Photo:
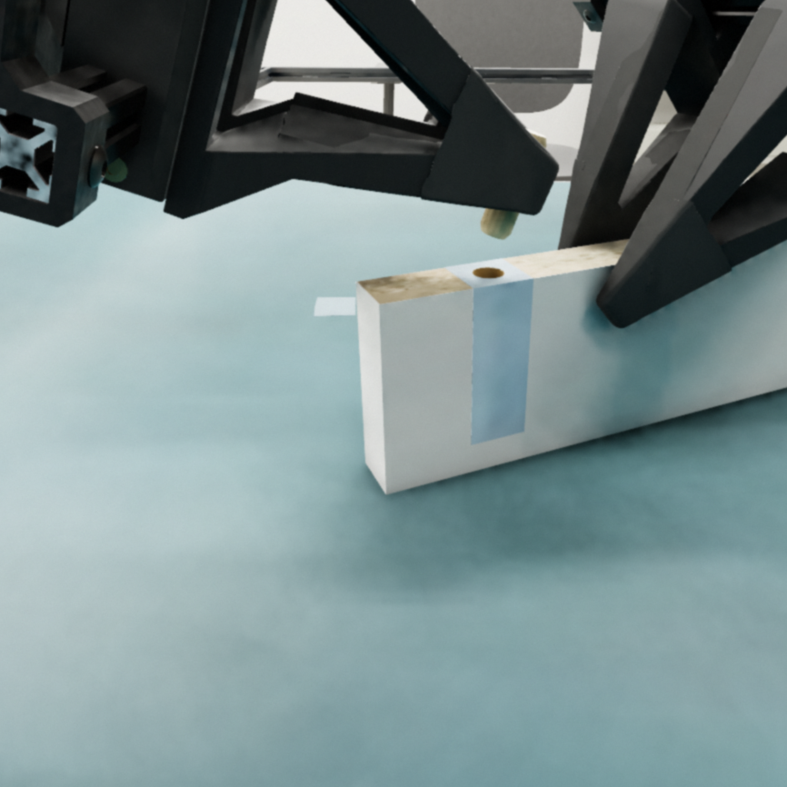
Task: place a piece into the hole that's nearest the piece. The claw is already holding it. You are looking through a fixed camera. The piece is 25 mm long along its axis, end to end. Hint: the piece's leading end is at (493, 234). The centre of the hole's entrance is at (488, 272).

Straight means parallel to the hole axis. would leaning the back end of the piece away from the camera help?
no
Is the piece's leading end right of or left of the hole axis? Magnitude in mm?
Right, 1 mm
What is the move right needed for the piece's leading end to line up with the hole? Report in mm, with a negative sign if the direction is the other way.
-1
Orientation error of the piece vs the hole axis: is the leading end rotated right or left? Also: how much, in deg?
Left, 18.2°
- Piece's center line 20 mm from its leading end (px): (525, 153)
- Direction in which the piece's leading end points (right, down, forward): [-0.32, 0.82, 0.47]
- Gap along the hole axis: 10 mm
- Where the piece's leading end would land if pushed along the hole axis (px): (490, 272)
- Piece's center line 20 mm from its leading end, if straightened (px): (498, 148)
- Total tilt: 18.4°
